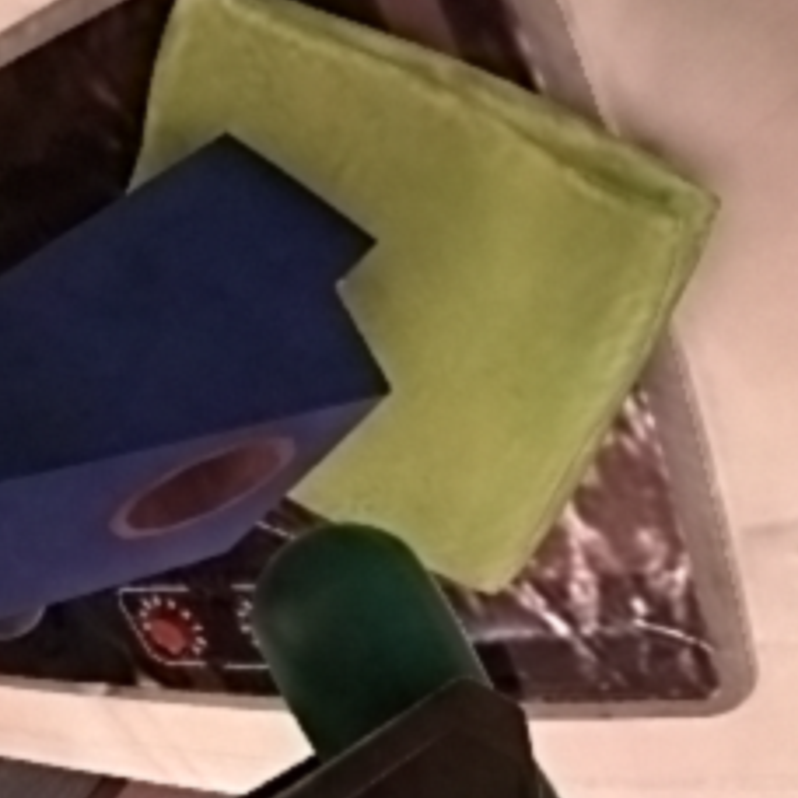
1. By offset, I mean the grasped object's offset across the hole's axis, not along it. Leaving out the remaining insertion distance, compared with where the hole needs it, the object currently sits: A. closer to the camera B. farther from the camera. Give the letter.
A
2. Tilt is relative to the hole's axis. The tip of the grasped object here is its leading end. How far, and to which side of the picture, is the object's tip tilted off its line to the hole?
2° to the left
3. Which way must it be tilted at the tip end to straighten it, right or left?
right
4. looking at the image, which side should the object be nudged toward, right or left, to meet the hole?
left
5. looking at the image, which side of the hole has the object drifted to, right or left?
right
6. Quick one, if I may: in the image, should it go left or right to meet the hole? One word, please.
left
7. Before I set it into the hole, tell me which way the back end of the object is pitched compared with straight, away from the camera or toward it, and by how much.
Away from the camera by 3°
